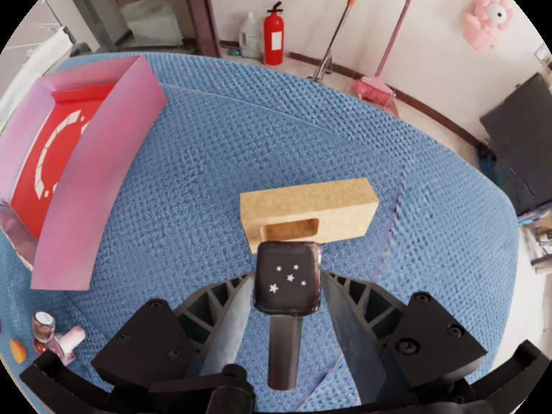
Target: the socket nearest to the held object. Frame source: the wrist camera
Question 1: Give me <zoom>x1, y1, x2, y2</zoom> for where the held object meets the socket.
<zoom>160, 144, 430, 414</zoom>
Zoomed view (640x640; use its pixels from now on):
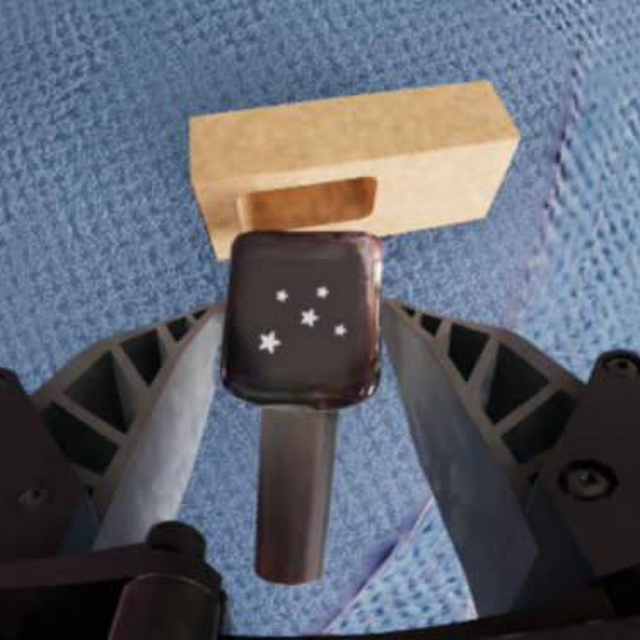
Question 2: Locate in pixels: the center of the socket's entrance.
[308, 207]
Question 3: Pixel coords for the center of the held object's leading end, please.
[309, 241]
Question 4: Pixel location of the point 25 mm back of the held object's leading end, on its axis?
[304, 348]
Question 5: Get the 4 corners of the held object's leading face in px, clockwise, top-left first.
[231, 229], [380, 229], [379, 251], [250, 250]
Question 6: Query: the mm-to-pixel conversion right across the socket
3.9
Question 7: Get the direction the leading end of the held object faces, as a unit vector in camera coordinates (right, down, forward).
[0.06, -0.90, 0.43]
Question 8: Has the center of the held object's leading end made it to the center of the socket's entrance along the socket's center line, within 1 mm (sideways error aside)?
no
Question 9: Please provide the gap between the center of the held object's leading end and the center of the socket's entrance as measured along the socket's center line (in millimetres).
12.4
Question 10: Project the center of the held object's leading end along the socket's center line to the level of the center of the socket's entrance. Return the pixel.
[301, 198]
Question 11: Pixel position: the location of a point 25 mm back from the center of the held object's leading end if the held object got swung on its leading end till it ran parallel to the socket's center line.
[328, 341]
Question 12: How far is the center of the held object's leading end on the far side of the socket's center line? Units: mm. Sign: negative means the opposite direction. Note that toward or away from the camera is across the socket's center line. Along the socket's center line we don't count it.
-4.5
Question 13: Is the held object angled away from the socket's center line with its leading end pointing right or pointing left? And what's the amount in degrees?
13 degrees right
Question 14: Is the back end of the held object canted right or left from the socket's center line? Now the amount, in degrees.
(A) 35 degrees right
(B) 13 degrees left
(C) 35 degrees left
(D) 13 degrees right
B
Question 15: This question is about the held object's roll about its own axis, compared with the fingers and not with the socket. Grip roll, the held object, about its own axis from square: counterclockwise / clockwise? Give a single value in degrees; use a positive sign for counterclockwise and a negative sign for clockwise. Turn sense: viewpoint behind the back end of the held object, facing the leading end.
8
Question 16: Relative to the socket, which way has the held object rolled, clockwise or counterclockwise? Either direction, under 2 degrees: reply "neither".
counterclockwise
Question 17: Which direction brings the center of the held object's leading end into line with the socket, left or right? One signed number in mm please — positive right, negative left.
1.4
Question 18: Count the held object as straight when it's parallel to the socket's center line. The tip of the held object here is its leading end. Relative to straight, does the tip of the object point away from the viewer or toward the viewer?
toward
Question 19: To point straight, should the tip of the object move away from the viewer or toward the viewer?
away
